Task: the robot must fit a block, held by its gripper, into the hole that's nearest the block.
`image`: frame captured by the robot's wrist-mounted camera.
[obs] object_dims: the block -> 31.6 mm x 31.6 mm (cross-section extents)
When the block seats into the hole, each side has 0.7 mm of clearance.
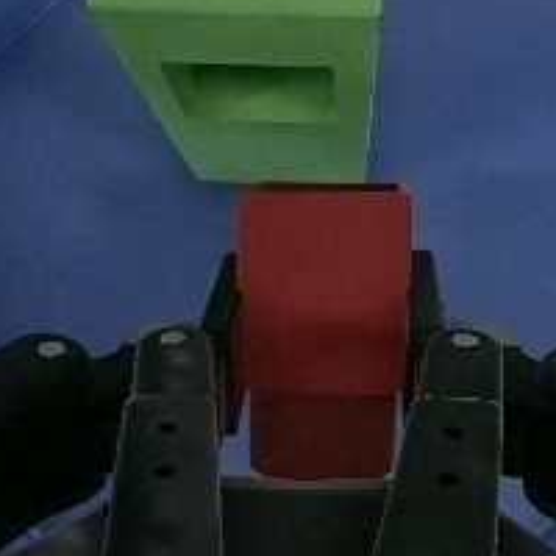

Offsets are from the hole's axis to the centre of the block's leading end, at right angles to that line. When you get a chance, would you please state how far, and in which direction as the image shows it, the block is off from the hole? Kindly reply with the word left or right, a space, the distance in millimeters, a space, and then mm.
right 16.2 mm
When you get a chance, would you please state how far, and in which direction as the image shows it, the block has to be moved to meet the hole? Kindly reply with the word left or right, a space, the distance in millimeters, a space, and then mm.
left 16.2 mm
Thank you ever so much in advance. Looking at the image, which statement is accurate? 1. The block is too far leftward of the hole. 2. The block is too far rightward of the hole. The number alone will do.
2
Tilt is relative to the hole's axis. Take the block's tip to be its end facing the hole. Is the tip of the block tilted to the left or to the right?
The tip is tilted to the left.
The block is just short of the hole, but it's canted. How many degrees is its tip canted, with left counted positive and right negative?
+2°
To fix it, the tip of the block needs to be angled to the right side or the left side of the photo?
It needs to be angled to the right side.
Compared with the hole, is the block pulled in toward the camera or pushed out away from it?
Pushed out
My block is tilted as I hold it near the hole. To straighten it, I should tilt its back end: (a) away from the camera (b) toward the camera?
b
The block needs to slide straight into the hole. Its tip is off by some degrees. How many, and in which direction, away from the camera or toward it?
17 degrees, toward the camera.
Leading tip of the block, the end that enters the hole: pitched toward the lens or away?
Toward the lens
